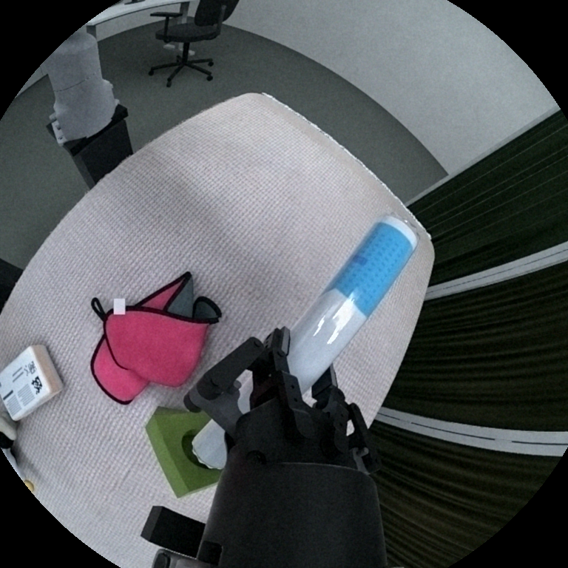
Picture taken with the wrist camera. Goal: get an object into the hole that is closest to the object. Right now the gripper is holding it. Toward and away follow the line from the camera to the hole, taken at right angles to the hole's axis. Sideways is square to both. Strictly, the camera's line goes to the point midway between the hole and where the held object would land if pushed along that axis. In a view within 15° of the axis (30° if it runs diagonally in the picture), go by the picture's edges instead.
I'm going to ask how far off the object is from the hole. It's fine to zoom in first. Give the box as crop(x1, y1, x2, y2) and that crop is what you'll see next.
crop(140, 340, 340, 540)
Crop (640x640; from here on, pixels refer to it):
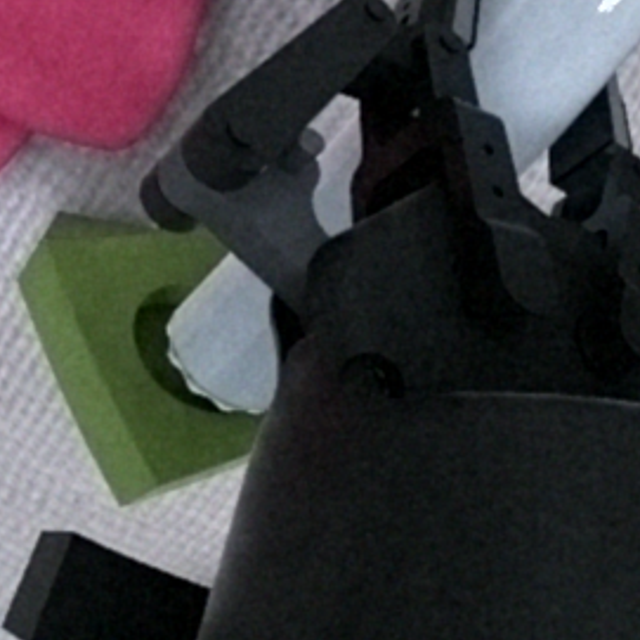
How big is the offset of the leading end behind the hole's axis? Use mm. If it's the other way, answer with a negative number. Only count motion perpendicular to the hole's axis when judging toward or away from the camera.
-0.7
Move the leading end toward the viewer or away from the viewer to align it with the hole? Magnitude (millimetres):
Away, 0.7 mm
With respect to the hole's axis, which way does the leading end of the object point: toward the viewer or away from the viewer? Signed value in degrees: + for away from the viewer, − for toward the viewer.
-8
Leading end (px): (224, 359)
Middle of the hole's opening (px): (202, 346)
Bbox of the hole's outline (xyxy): [133, 284, 268, 412]
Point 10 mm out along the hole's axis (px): (215, 335)
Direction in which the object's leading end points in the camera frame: [-0.63, 0.78, -0.01]
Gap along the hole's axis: 5.0 mm
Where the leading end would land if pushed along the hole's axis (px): (218, 364)
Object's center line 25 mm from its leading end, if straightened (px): (260, 329)
